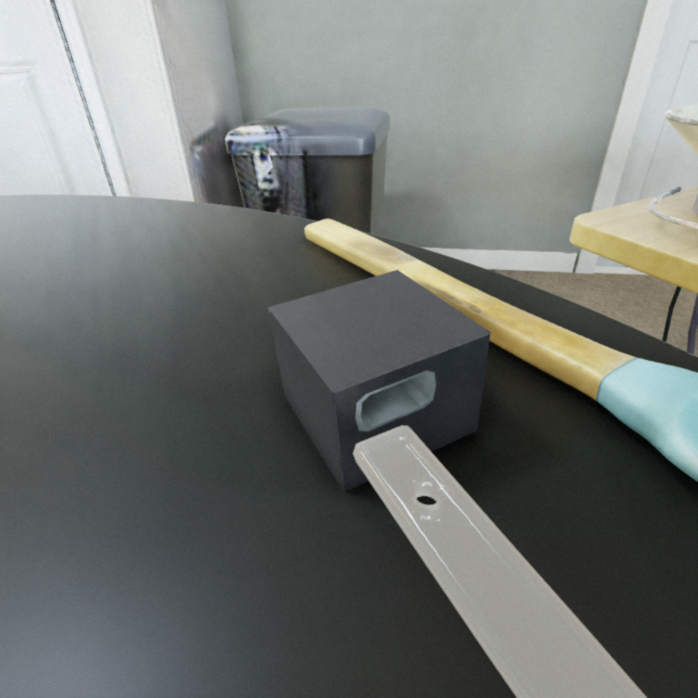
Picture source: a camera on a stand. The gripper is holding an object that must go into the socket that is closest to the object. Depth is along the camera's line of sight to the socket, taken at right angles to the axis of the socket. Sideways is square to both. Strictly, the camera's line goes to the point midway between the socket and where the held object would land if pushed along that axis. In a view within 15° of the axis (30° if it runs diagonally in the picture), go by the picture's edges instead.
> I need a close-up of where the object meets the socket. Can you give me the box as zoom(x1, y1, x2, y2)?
zoom(210, 330, 540, 660)
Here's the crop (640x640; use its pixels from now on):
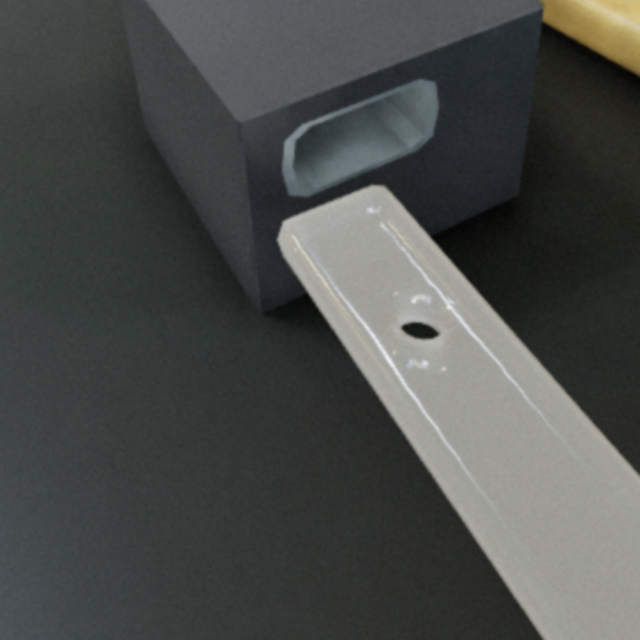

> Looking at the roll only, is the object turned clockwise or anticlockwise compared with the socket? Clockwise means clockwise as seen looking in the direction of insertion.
clockwise

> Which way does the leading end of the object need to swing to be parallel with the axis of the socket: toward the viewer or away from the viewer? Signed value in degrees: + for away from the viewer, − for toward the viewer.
1.4

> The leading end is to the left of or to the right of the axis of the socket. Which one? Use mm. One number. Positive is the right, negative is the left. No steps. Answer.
-9.7

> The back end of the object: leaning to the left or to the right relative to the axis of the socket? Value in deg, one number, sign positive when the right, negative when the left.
-0.9

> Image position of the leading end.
[327, 211]

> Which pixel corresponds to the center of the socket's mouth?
[363, 138]

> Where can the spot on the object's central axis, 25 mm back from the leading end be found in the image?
[446, 367]

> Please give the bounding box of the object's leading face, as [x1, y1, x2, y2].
[272, 179, 380, 243]

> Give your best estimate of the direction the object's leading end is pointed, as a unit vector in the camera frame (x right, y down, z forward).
[-0.45, -0.51, 0.73]

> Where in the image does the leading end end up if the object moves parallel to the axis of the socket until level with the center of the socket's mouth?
[300, 176]

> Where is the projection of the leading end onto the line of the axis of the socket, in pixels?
[393, 171]
